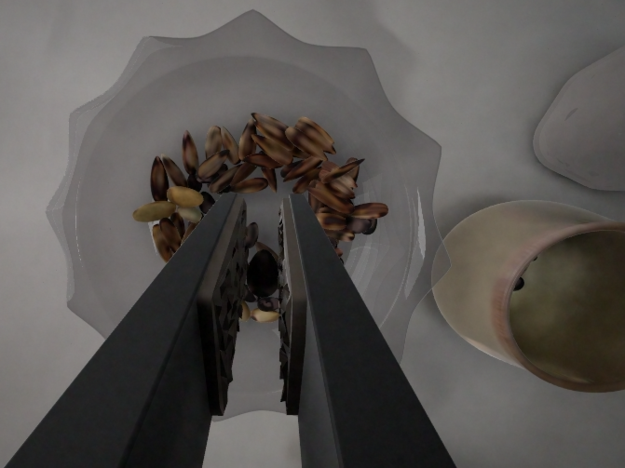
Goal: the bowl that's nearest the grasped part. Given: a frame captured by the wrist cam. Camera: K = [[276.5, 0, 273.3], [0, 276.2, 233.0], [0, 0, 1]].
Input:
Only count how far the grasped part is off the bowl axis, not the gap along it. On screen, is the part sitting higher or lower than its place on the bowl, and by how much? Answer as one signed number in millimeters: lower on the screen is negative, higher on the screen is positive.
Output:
-6.4 mm
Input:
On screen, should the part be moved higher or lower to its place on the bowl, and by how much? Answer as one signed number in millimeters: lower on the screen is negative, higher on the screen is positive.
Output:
+6.4 mm
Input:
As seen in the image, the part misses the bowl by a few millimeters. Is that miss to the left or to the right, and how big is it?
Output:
To the right, 20.4 mm
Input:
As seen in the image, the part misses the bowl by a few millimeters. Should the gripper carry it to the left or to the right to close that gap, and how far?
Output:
To the left, 20.4 mm
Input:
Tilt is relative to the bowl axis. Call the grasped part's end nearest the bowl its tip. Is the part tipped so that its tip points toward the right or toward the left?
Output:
Its tip points toward the left.
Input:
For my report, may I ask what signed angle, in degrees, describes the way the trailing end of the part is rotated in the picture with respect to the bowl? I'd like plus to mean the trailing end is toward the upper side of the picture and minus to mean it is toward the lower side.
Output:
+20°
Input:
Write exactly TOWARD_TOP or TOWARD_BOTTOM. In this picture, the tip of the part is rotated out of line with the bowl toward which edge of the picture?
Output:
TOWARD_BOTTOM
